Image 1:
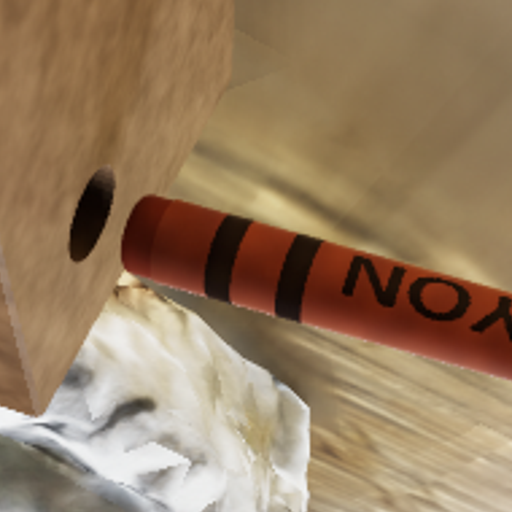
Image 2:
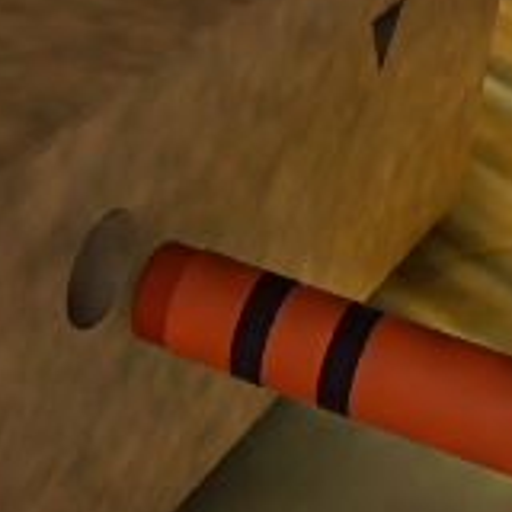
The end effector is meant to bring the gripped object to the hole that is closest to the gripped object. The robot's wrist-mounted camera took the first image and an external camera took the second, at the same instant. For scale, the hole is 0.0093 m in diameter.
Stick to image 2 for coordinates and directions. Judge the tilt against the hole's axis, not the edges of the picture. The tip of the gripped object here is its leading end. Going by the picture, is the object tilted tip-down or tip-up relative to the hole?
tip-down
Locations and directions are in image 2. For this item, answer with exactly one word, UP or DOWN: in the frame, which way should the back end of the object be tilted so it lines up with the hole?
DOWN
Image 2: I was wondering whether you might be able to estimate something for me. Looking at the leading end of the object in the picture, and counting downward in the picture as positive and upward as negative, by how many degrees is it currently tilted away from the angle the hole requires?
+2°
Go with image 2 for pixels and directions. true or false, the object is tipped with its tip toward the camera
true
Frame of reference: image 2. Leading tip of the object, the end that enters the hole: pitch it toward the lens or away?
Away
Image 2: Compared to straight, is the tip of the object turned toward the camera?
Yes
